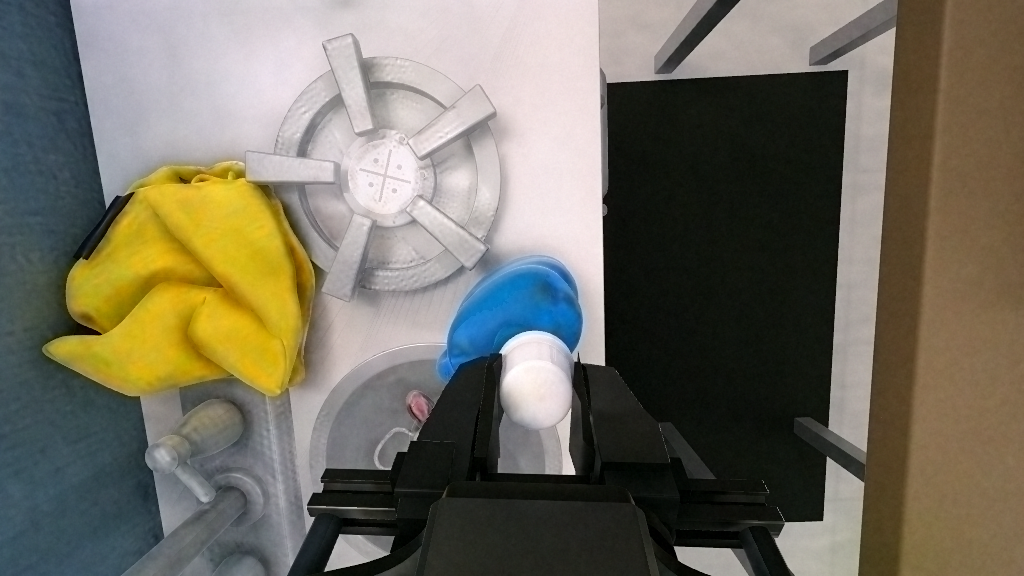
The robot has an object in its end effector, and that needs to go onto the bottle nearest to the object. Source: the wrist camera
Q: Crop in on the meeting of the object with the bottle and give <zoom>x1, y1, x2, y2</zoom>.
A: <zoom>450, 290, 600, 440</zoom>
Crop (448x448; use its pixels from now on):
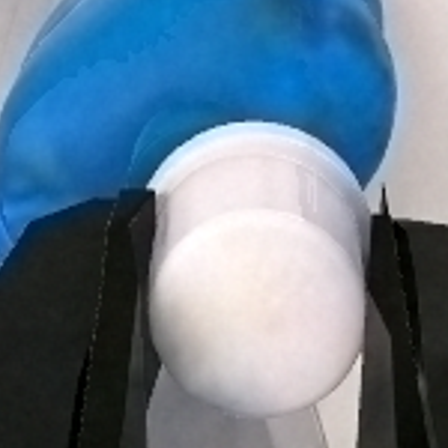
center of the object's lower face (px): (253, 234)
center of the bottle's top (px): (196, 193)
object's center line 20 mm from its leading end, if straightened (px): (262, 303)
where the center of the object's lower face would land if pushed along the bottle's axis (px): (253, 231)
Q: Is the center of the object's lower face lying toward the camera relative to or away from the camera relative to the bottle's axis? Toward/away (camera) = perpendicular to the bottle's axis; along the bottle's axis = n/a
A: away
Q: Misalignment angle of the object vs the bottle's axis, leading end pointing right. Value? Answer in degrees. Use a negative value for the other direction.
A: +1
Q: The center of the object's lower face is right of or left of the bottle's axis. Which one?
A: right
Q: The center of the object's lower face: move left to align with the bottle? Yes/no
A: yes
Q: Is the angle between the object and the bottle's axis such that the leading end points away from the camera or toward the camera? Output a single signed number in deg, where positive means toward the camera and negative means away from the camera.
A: 0
